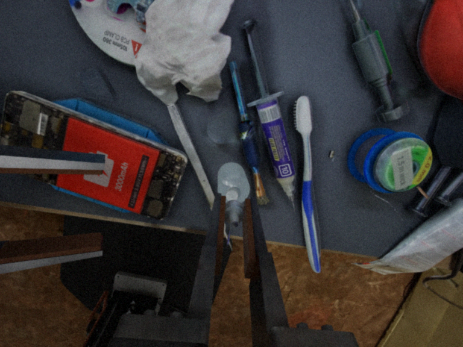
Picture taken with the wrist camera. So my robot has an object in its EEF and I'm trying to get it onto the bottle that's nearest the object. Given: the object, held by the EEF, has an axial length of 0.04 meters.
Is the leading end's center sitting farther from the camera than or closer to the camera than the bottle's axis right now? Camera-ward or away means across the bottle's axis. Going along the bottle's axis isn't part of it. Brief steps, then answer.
Leading end at (233, 208), bottle at (231, 196)
Gap along the axis ≈ 27.3 mm
Pushed straight on, it lands at (231, 192)
Its miss has a component of 3.8 px closer to the camera
Scale that way ≈ 1.17 px/mm
Offset = 3.8 / 1.17 = 3.2 mm
=> closer
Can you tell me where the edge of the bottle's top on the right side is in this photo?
(238, 195)
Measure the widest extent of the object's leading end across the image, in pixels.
19 px
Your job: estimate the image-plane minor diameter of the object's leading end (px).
17 px
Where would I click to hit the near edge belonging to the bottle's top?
(231, 190)
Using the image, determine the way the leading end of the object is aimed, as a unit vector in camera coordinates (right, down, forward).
[-0.03, -0.31, 0.95]
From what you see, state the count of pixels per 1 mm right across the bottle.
1.3
